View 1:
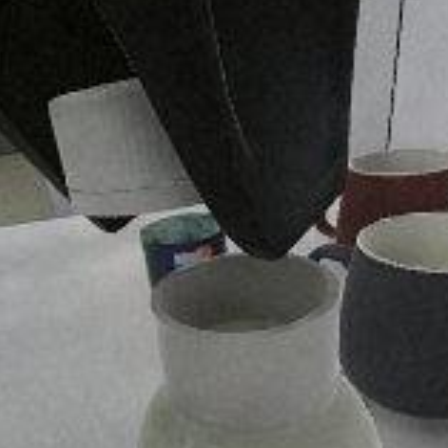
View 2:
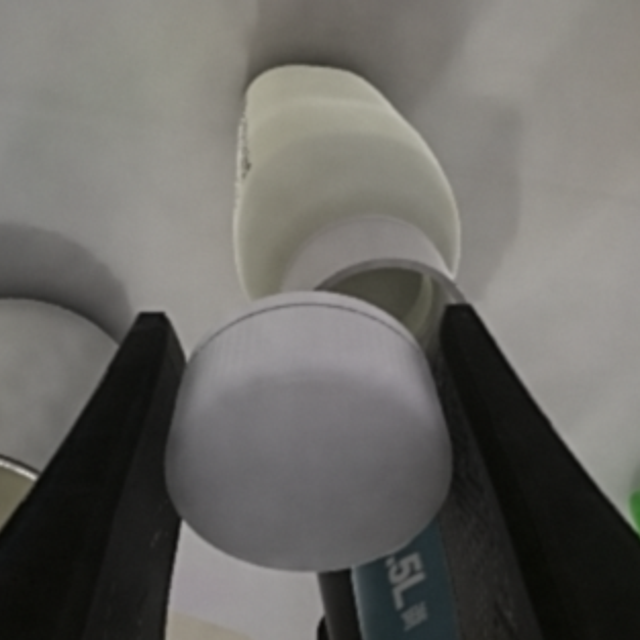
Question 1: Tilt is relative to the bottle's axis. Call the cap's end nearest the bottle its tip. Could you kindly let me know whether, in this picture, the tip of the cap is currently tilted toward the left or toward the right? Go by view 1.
The tip is tilted toward the right.
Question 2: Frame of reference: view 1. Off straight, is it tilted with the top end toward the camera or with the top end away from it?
Top away
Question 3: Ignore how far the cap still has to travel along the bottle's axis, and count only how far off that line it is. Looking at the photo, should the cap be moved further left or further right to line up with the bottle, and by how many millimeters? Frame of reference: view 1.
Further right, 10 mm
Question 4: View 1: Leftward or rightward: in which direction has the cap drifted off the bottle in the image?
Leftward
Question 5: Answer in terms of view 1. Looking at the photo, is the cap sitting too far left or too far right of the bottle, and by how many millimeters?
Too far left, 10 mm
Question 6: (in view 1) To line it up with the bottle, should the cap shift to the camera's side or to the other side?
the camera's side
